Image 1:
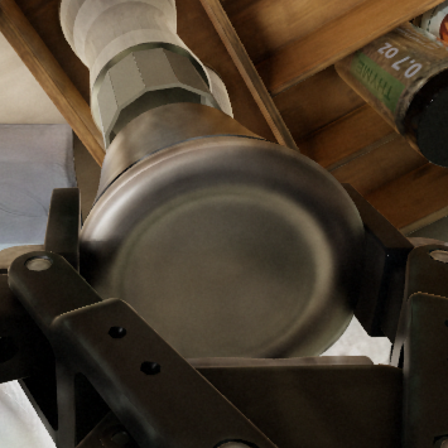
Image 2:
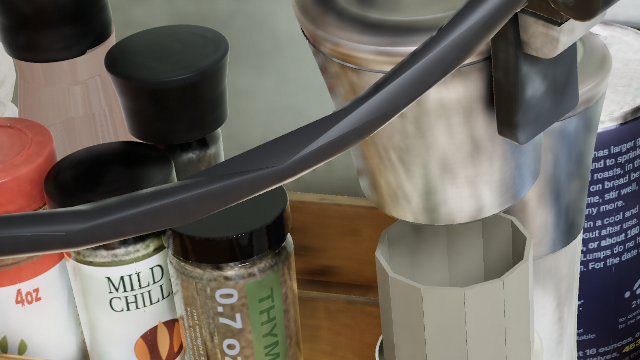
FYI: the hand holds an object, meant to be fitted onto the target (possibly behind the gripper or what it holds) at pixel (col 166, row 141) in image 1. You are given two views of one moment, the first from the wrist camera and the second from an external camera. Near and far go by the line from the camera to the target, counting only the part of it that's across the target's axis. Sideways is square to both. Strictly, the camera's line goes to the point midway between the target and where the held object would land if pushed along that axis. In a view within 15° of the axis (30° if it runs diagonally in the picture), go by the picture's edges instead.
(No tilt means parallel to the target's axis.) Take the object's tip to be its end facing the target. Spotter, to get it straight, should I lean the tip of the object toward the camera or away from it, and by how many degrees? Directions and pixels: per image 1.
Toward the camera, 8.3°
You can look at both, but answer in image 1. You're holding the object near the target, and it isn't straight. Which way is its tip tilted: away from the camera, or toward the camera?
away
